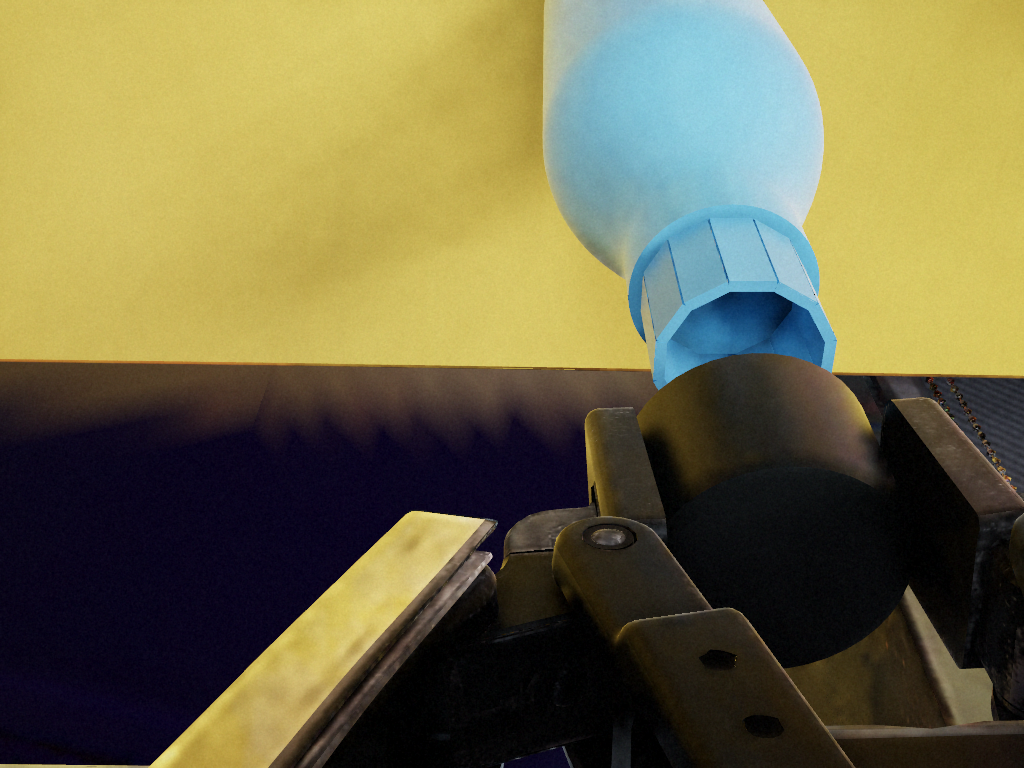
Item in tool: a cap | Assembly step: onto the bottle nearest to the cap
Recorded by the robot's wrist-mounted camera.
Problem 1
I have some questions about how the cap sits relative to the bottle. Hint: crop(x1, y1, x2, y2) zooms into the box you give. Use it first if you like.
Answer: crop(410, 228, 950, 768)
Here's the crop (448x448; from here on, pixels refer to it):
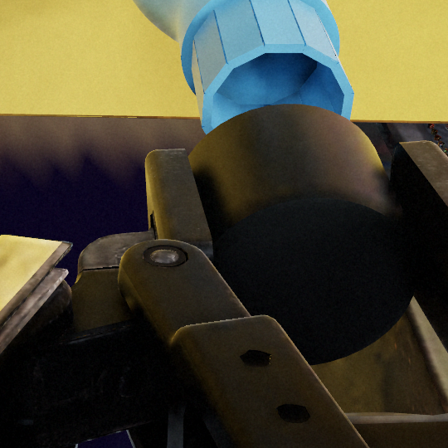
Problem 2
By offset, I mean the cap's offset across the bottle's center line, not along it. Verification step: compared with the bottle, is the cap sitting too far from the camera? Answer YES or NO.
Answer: NO
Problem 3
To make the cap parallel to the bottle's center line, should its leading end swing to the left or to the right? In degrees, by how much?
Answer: right, 1°
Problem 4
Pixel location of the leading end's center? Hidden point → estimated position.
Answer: [278, 190]
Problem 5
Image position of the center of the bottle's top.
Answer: [277, 110]
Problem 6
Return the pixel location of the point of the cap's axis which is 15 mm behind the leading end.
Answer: [293, 242]
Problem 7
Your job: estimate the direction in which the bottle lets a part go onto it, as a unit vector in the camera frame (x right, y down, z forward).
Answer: [0.01, -0.54, 0.84]
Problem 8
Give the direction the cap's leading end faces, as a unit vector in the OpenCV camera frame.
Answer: [0.00, -0.53, 0.85]
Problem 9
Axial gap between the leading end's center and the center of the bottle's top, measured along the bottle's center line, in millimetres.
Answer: 29 mm
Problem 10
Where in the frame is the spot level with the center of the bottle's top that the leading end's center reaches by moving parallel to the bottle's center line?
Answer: [255, 109]
